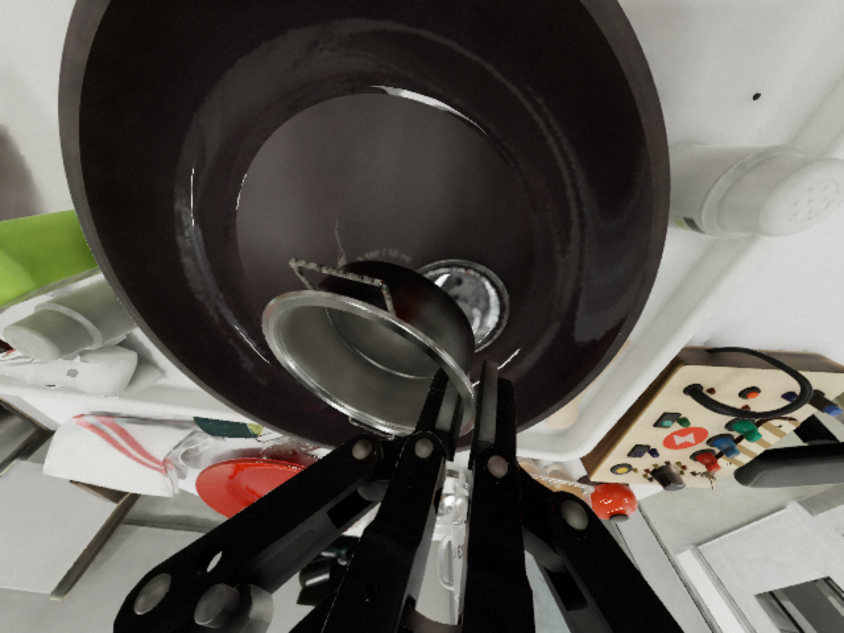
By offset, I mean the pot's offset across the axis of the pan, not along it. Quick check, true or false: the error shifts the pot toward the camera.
True
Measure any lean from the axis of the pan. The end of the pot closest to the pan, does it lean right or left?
It leans right.
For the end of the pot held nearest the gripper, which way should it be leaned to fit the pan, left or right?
right
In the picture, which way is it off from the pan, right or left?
right
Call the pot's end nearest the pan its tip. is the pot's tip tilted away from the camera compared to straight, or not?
no
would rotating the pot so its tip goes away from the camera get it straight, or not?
yes
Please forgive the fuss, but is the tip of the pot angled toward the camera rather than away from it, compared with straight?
Yes
